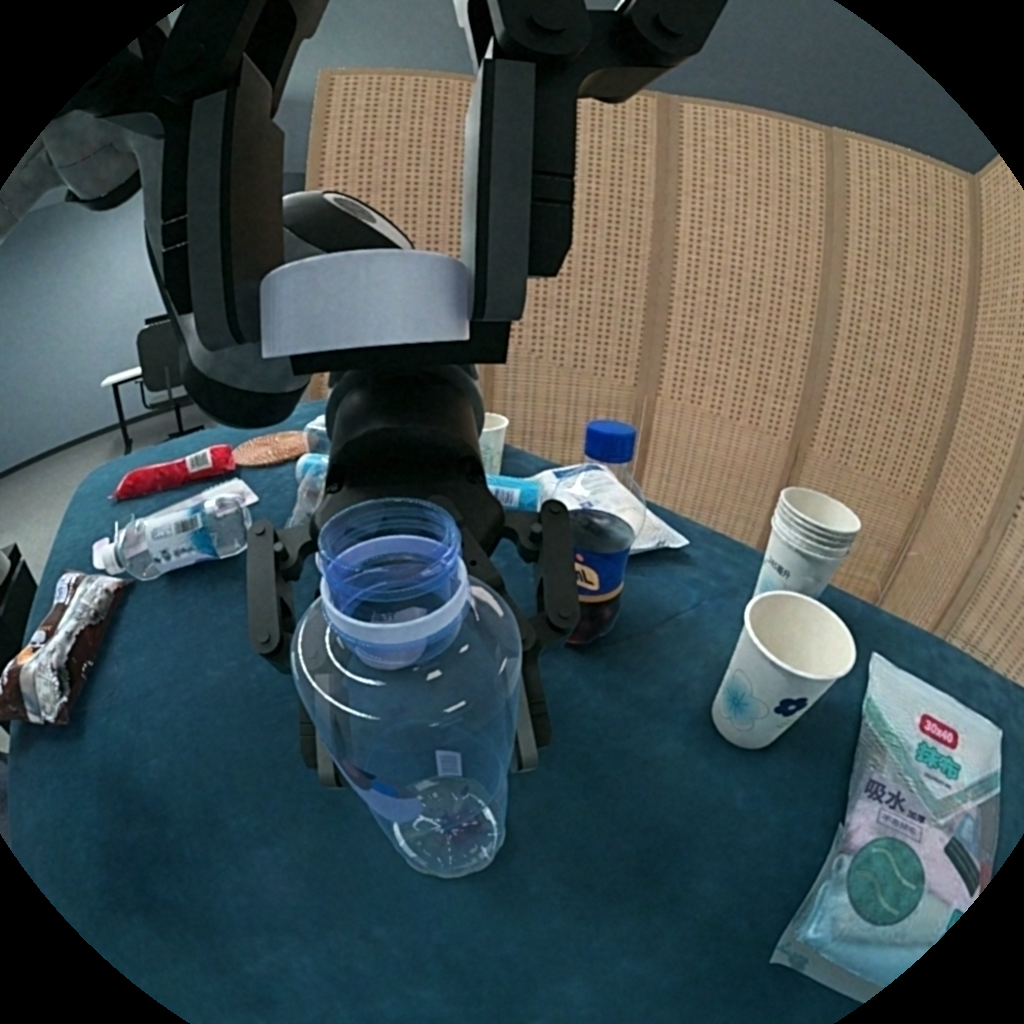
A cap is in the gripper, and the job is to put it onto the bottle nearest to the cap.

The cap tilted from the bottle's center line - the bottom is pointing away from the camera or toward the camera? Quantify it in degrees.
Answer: Toward, 5°

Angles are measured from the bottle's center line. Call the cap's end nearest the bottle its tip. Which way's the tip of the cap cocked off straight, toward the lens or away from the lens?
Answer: Toward

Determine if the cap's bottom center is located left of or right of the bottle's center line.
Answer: Left

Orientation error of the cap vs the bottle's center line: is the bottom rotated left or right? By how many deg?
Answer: 0°

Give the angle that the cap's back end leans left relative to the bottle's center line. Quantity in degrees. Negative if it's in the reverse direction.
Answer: 0

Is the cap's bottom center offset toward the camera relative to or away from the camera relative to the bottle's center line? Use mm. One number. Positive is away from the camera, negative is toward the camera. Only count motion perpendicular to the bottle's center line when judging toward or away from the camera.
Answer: -4.9

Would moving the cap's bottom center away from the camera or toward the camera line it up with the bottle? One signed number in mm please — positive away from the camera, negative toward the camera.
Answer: 4.9
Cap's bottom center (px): [365, 344]
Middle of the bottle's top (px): [386, 529]
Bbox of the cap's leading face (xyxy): [263, 339, 468, 358]
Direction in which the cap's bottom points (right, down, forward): [-0.01, 0.91, 0.41]
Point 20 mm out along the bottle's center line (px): [376, 431]
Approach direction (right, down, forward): [-0.04, 0.87, 0.49]
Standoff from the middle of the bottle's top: 35.7 mm
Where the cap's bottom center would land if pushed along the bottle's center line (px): [383, 543]
